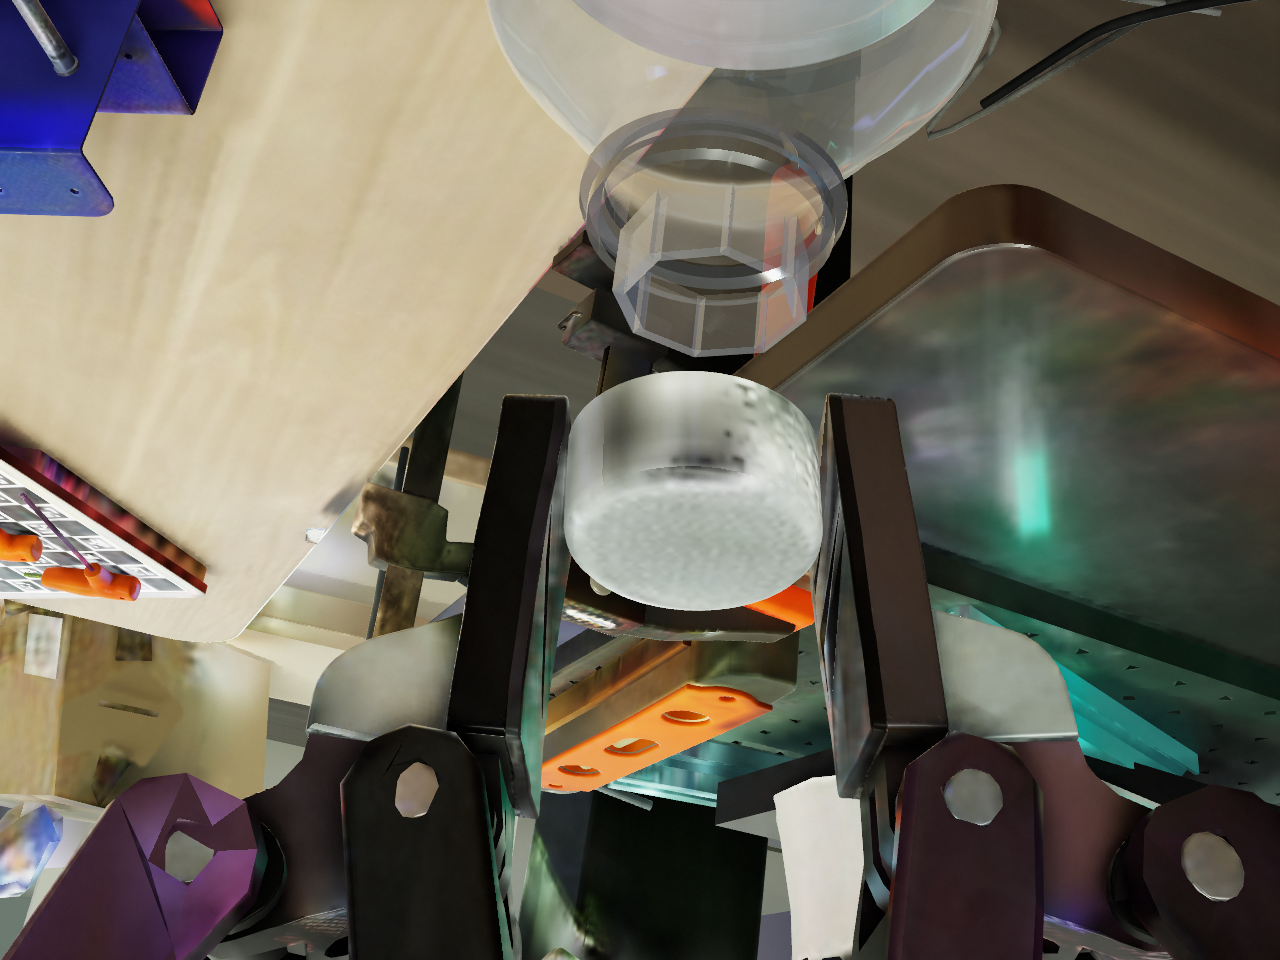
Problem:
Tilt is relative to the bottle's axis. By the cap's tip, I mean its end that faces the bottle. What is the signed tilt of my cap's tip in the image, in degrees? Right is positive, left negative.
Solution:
-4°
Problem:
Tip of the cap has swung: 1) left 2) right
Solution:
1
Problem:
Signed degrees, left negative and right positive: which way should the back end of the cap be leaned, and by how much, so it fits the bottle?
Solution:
-4°
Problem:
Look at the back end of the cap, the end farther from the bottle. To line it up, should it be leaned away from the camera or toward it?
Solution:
Away
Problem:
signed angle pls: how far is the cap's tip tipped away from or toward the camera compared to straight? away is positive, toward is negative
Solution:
+8°
